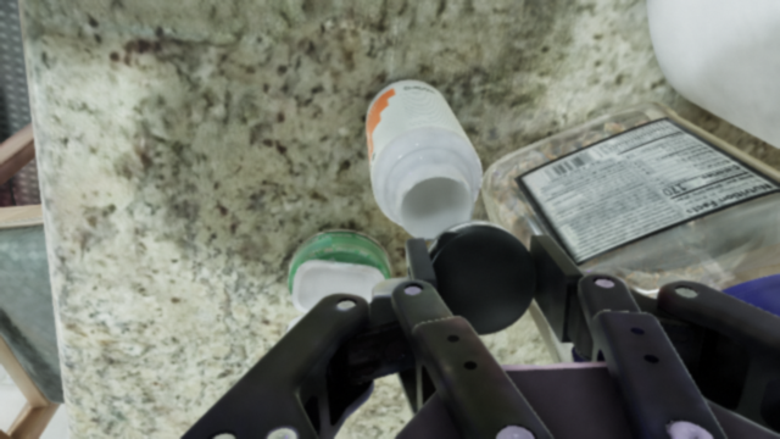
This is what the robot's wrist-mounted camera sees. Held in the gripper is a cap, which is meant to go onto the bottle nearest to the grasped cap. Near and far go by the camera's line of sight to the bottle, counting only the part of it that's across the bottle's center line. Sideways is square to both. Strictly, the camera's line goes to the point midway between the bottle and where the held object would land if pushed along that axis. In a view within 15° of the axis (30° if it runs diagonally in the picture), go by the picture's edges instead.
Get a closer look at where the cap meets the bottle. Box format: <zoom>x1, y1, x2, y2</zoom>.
<zoom>340, 150, 560, 370</zoom>
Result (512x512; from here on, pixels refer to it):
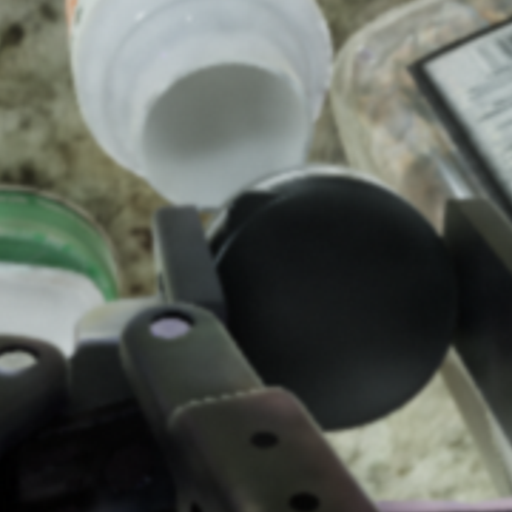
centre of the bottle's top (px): (224, 138)
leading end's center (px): (312, 284)
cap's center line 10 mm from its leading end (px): (322, 301)
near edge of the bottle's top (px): (196, 62)
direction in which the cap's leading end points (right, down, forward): [0.02, -0.16, 0.99]
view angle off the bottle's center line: 33°
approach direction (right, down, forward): [-0.08, -0.53, 0.84]
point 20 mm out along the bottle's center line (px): (245, 202)
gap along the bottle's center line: 24.1 mm
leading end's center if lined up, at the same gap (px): (250, 217)
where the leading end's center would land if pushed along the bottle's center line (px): (280, 200)

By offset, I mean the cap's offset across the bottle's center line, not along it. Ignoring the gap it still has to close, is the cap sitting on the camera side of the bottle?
No

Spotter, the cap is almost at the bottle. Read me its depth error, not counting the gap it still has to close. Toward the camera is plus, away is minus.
-16.8 mm

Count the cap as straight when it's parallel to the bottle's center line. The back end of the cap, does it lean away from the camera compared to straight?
No

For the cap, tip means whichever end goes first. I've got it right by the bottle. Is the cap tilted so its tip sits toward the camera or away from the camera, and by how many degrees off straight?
Tip away from the camera, 24°
